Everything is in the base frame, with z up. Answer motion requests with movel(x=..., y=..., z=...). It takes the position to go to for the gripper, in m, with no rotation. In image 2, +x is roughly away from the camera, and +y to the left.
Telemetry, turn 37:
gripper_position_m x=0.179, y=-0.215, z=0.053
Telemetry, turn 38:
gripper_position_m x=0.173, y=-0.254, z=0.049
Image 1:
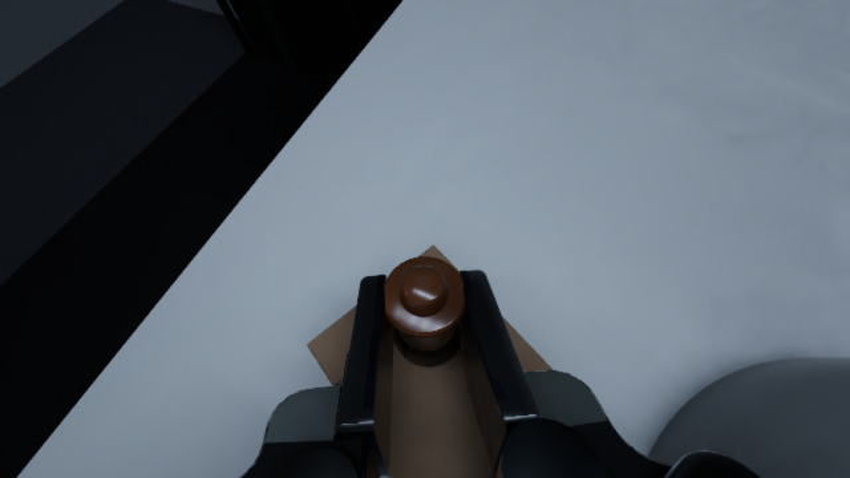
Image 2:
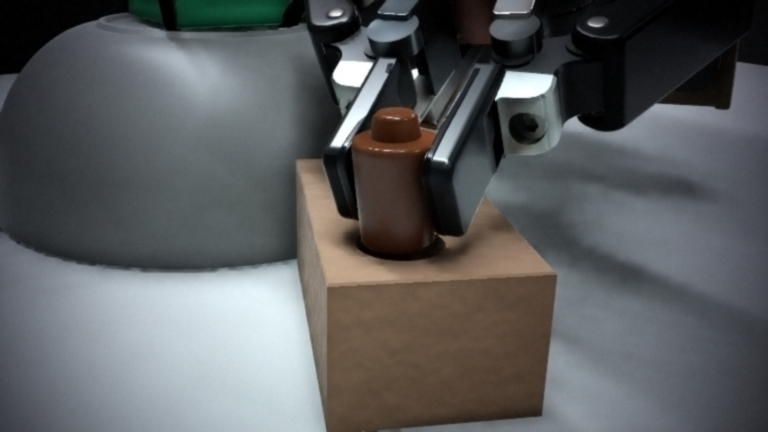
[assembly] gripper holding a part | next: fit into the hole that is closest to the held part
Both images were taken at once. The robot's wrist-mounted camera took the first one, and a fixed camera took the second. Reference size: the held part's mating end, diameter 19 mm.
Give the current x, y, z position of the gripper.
x=0.173, y=-0.254, z=0.049
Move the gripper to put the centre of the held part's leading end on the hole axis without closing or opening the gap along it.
movel(x=0.175, y=-0.255, z=0.049)
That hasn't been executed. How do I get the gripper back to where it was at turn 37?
movel(x=0.179, y=-0.215, z=0.053)
